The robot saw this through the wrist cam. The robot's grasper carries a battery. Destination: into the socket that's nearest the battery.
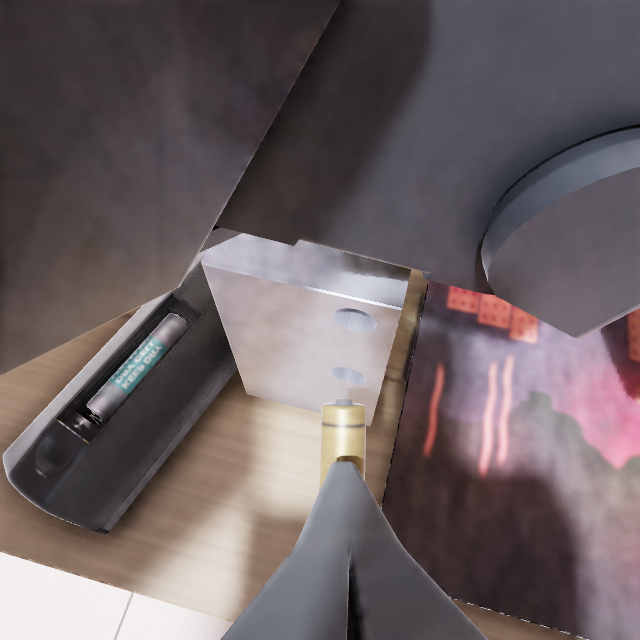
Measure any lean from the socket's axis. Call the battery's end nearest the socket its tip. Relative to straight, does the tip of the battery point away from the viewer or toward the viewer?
toward
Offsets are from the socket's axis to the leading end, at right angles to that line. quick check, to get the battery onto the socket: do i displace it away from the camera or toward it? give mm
toward the camera, 1 mm
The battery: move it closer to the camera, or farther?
Closer
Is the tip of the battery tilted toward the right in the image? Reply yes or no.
no
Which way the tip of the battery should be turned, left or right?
It should be turned to the right.
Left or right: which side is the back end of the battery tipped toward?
Right
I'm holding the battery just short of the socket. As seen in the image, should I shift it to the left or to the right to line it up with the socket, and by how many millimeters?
To the left, 2 mm
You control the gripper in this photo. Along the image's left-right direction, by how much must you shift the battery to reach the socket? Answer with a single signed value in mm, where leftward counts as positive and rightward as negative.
+2 mm
